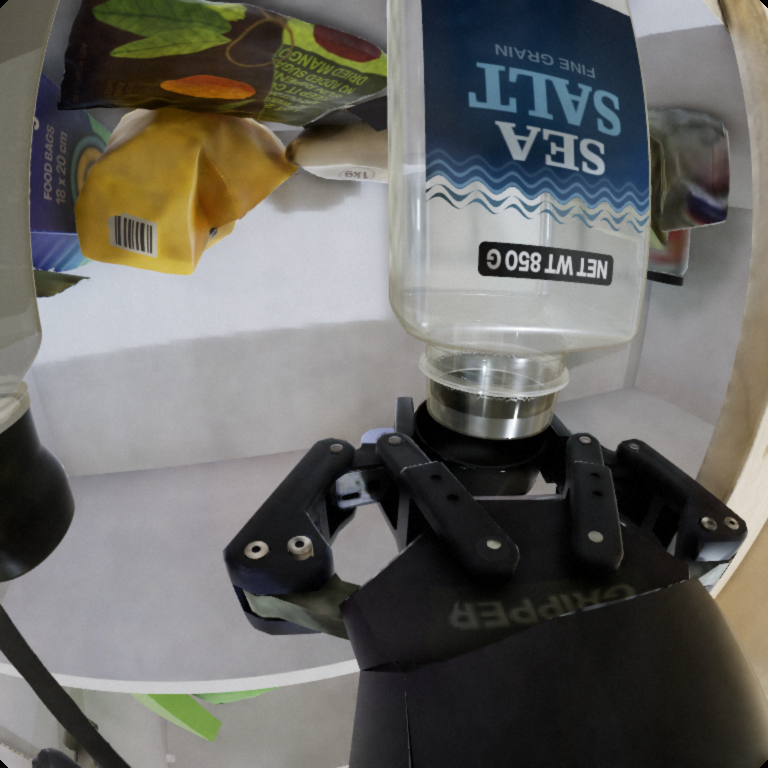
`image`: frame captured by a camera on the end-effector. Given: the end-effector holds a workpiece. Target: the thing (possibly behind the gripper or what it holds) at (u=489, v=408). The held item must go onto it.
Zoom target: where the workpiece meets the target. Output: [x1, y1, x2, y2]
[350, 320, 600, 570]
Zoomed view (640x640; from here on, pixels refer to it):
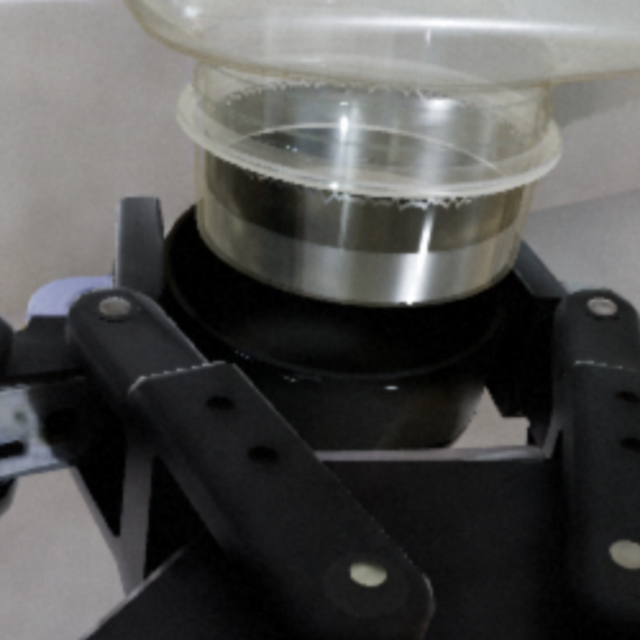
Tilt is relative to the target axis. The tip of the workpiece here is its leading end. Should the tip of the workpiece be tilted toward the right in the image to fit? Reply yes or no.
no
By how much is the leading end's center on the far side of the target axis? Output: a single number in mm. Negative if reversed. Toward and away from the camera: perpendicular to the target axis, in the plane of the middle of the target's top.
0
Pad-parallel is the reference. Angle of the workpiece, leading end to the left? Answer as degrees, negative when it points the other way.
0
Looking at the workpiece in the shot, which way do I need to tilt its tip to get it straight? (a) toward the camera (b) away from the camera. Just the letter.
b
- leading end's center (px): [337, 262]
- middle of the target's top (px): [358, 225]
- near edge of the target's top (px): [349, 306]
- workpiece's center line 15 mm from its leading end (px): [323, 339]
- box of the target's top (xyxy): [196, 164, 516, 308]
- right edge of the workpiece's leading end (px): [510, 288]
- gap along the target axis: 7 mm
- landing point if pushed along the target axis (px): [341, 222]
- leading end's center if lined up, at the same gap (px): [353, 265]
